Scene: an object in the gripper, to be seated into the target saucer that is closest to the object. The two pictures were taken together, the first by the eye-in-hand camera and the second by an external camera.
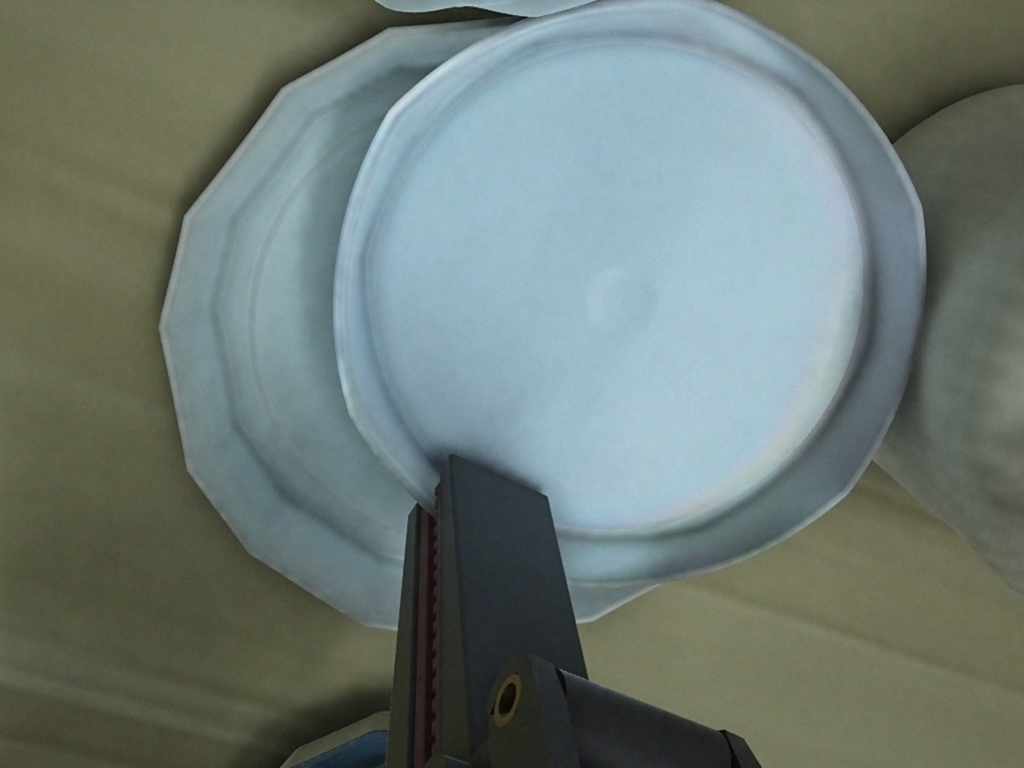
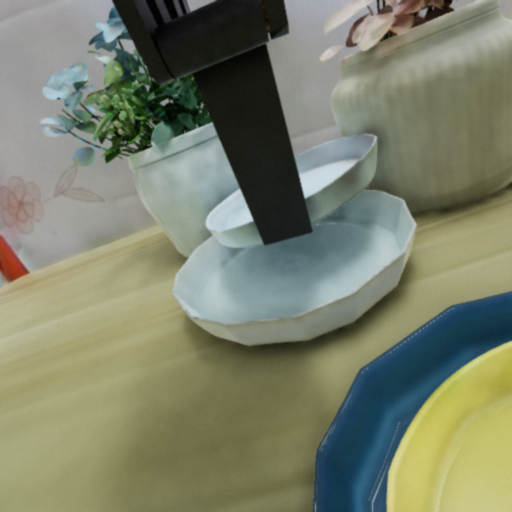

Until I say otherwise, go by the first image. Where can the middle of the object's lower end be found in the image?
[619, 299]
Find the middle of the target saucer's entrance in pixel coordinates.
[502, 359]
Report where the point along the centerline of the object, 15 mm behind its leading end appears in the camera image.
[630, 311]
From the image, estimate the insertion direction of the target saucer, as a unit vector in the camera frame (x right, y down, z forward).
[-0.15, -0.32, 0.94]
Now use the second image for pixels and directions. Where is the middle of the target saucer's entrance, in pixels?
[282, 239]
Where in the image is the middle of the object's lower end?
[293, 202]
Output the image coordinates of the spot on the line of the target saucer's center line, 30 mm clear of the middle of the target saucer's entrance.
[265, 191]
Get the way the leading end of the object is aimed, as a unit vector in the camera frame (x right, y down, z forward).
[0.47, 0.79, 0.38]
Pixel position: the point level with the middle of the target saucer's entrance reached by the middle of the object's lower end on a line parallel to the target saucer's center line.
[298, 218]
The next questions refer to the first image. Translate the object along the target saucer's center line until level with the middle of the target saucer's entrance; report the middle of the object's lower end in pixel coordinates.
[606, 286]
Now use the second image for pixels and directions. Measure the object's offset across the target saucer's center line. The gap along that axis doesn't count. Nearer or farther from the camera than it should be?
farther
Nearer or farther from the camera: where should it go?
nearer
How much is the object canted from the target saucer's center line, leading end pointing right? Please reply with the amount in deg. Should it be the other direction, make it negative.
+8
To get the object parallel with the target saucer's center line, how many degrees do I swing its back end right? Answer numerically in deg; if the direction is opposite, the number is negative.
+8
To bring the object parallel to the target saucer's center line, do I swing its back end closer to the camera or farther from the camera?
closer
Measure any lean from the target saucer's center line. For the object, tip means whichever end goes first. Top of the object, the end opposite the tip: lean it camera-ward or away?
Camera-ward
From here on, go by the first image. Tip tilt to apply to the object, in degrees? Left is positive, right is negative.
+7°
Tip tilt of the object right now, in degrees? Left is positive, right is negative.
-7°
